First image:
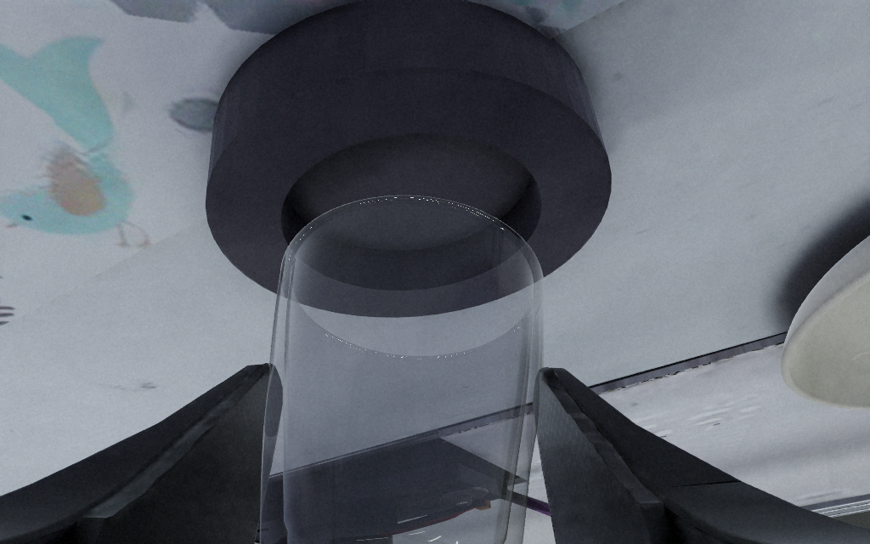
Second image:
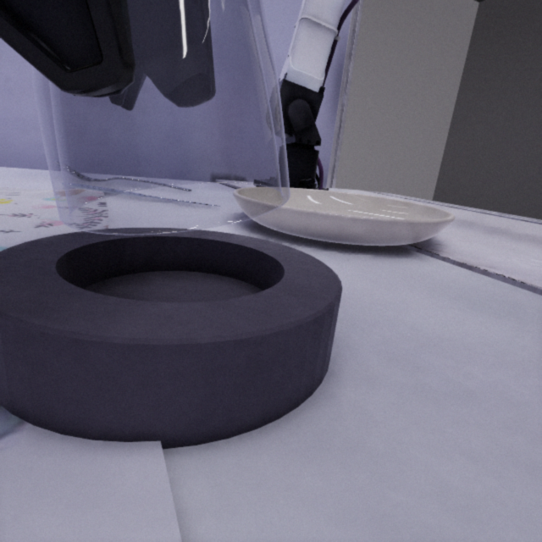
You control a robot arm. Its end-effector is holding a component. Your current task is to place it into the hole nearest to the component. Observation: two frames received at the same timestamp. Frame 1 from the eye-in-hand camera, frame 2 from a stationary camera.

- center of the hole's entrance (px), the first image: [413, 224]
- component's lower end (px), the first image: [412, 287]
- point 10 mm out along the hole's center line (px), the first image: [416, 256]
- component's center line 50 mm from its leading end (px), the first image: [398, 487]
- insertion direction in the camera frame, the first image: [-0.09, -0.84, 0.53]
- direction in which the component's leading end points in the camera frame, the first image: [0.03, -0.76, 0.64]
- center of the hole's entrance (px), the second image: [179, 260]
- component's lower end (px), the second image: [182, 202]
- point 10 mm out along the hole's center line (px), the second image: [180, 228]
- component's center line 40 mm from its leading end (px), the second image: [157, 40]
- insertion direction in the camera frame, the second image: [-0.10, 0.95, 0.30]
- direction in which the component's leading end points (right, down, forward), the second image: [0.05, 0.91, 0.40]
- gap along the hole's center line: 18.2 mm
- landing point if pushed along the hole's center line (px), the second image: [180, 262]
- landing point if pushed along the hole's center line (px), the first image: [407, 226]
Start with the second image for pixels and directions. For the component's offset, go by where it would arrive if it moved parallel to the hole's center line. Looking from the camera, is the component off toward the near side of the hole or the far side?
Near side
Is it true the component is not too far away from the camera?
Yes
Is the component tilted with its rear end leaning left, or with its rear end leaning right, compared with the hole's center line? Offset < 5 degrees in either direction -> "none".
left
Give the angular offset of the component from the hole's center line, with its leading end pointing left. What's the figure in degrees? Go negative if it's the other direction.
-10
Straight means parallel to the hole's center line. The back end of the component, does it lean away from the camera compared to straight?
No
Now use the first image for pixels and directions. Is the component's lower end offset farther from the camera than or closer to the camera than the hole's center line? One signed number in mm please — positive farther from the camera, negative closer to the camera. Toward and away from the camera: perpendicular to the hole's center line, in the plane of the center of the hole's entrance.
0.9
